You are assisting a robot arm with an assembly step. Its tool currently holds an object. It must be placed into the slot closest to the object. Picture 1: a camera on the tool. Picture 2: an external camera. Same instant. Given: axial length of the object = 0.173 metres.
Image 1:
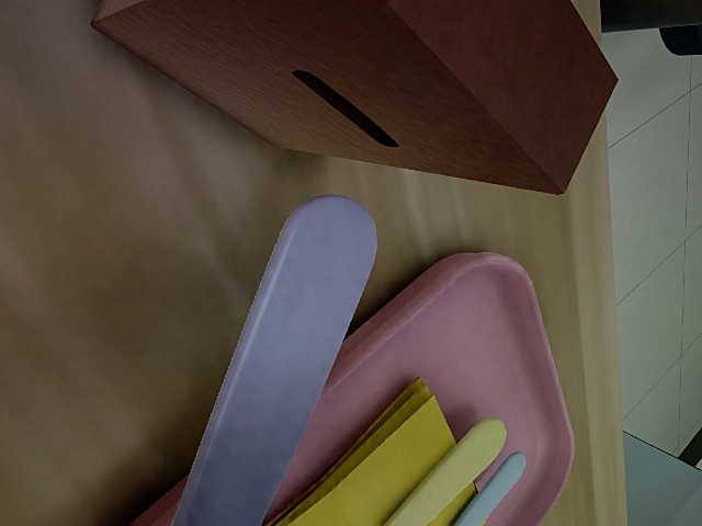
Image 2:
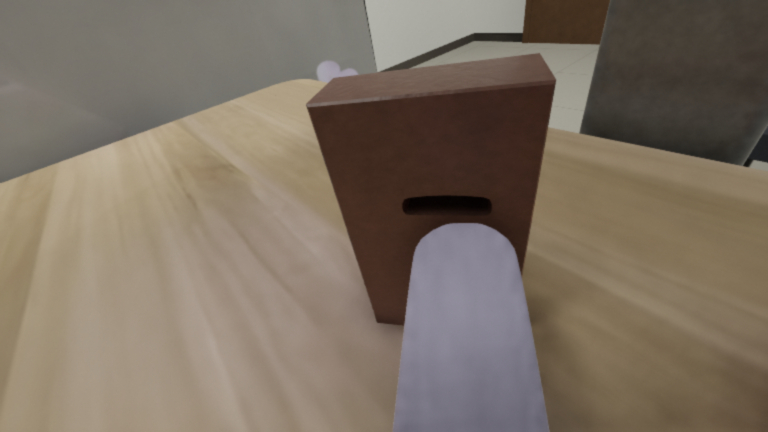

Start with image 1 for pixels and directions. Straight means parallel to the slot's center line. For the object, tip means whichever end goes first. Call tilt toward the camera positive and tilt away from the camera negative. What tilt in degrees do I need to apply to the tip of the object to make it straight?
+3.4°
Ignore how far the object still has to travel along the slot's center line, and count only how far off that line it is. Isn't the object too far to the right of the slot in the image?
Yes
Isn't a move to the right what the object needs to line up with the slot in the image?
No
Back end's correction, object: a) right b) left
b
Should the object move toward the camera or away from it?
away
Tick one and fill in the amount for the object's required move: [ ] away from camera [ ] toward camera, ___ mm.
Away from camera, 0.9 mm
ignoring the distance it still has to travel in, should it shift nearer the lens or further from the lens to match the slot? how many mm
further from the lens, 0.9 mm
